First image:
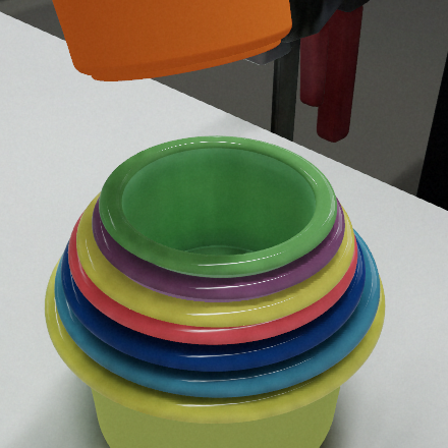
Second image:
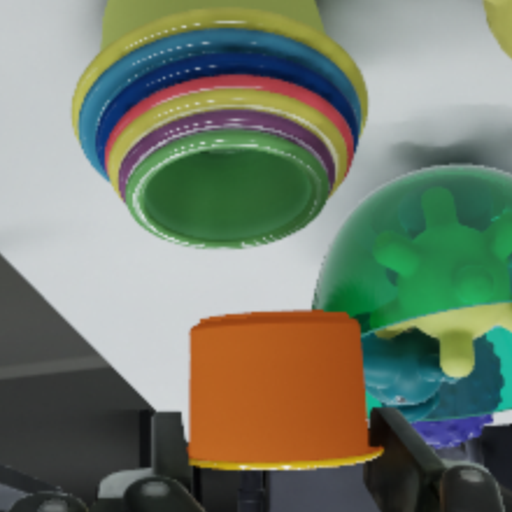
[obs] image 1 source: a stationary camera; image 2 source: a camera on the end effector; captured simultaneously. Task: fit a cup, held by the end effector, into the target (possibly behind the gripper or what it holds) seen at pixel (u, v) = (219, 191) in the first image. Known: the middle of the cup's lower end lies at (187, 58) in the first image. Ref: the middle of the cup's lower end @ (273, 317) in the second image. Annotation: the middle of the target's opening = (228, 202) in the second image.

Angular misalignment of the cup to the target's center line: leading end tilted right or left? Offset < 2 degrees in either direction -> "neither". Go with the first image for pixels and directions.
right
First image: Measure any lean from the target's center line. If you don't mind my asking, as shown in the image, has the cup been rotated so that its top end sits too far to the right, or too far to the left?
Its top end sits 11° too far to the left.
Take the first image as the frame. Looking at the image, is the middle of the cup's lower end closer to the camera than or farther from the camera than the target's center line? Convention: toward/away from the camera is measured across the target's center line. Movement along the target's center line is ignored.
closer
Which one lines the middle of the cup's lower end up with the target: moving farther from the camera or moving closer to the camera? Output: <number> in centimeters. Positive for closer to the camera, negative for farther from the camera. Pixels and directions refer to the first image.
-0.64
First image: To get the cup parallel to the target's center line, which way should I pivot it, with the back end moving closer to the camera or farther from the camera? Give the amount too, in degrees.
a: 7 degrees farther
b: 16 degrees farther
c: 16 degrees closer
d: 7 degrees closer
c
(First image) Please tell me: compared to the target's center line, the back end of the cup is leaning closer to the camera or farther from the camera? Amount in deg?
16 degrees farther
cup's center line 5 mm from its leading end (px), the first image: (181, 31)
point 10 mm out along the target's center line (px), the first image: (220, 153)
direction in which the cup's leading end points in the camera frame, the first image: [0.16, 0.90, 0.40]
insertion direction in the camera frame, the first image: [-0.06, 0.79, 0.62]
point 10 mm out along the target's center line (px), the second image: (230, 233)
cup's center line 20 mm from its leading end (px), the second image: (277, 399)
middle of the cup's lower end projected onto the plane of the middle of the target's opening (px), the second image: (262, 198)
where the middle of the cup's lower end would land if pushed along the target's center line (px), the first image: (190, 207)
